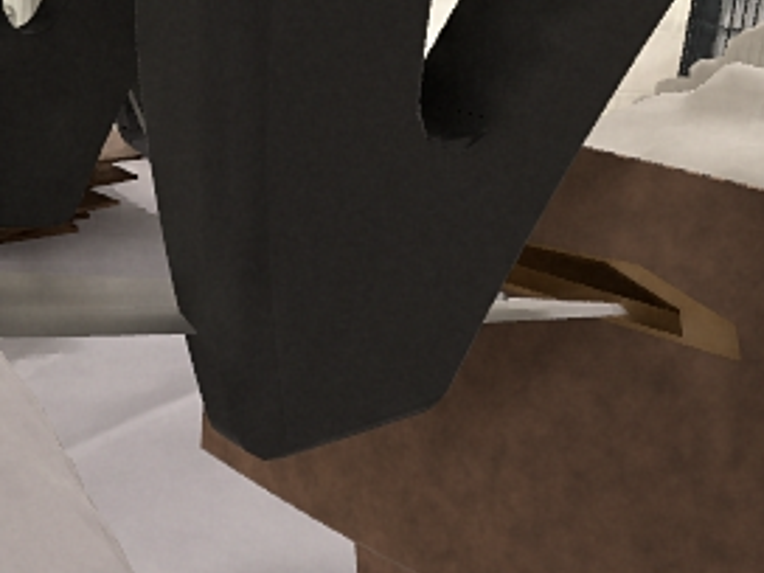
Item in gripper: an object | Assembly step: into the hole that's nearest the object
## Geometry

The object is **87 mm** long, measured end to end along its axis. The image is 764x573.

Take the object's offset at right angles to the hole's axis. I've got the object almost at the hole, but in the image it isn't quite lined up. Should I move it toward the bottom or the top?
top
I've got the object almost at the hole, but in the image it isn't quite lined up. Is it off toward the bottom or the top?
bottom
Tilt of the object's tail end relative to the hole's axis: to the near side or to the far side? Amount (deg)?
1.4 deg to the near side
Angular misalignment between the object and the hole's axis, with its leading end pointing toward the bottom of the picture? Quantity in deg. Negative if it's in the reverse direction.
0.5
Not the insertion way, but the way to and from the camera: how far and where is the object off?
1.3 mm too far from the camera
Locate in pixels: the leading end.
(455, 297)
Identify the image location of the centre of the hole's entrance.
(483, 250)
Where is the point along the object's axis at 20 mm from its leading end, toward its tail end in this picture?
(318, 296)
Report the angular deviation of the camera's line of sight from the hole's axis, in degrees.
35.0
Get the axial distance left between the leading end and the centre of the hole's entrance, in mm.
3.1
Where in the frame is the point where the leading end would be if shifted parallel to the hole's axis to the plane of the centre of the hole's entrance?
(473, 297)
